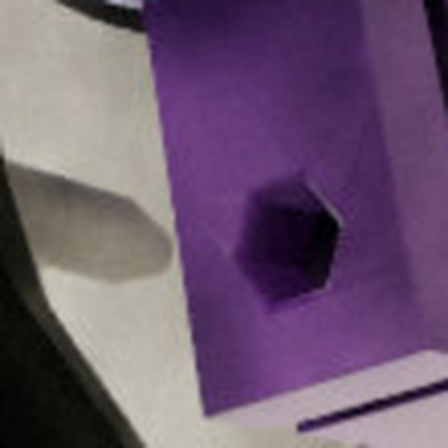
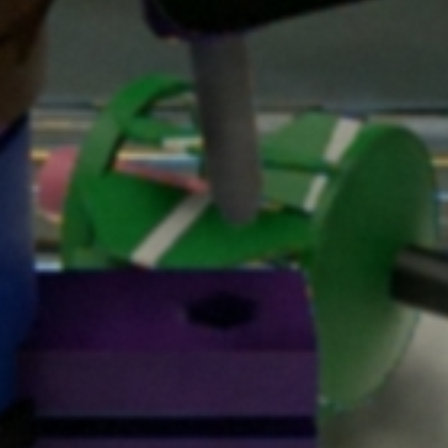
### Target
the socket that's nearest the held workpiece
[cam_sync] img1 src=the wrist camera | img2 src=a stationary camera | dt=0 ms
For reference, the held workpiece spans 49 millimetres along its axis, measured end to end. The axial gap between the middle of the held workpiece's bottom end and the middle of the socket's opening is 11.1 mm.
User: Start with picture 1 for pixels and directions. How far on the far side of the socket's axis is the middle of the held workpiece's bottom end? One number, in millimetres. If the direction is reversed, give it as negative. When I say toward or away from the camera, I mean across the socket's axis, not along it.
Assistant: 0.6

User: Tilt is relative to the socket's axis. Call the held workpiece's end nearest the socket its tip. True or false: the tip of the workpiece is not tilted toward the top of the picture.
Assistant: True

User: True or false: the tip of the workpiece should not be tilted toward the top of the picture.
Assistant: False

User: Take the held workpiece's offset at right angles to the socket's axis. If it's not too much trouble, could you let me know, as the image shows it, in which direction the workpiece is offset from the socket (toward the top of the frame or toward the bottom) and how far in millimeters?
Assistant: Toward the bottom of the frame, 2.7 mm

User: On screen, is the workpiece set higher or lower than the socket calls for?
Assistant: lower

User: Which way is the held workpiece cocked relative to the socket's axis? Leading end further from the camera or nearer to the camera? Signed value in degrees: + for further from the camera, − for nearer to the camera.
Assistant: -8
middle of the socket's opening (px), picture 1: (285, 240)
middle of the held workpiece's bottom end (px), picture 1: (161, 254)
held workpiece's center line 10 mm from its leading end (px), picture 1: (42, 218)
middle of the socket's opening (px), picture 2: (219, 307)
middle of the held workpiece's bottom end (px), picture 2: (240, 219)
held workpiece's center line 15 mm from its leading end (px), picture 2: (224, 93)
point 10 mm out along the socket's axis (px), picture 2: (219, 222)
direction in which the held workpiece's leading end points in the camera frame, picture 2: [0.14, 0.93, 0.34]
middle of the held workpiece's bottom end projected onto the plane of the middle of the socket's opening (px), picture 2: (240, 314)
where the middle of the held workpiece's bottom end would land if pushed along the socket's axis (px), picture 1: (272, 278)

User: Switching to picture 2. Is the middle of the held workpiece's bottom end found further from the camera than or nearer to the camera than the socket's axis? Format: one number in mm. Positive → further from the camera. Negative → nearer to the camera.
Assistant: -1.6
